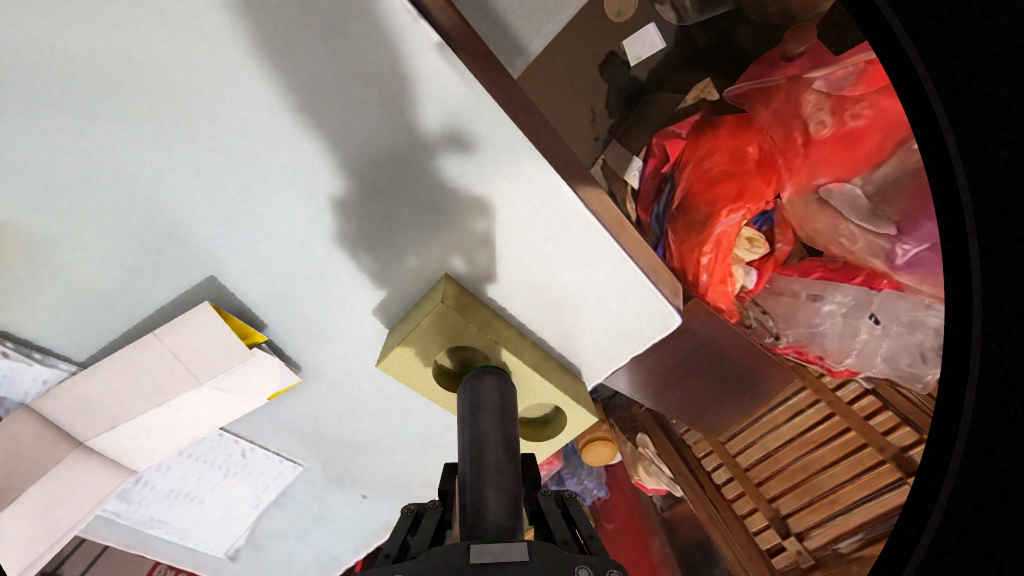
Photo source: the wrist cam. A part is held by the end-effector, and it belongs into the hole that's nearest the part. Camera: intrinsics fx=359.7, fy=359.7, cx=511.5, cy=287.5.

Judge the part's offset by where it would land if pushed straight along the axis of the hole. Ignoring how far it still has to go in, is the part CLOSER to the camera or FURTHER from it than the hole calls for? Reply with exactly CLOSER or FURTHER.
FURTHER

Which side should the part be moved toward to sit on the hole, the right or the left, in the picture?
left
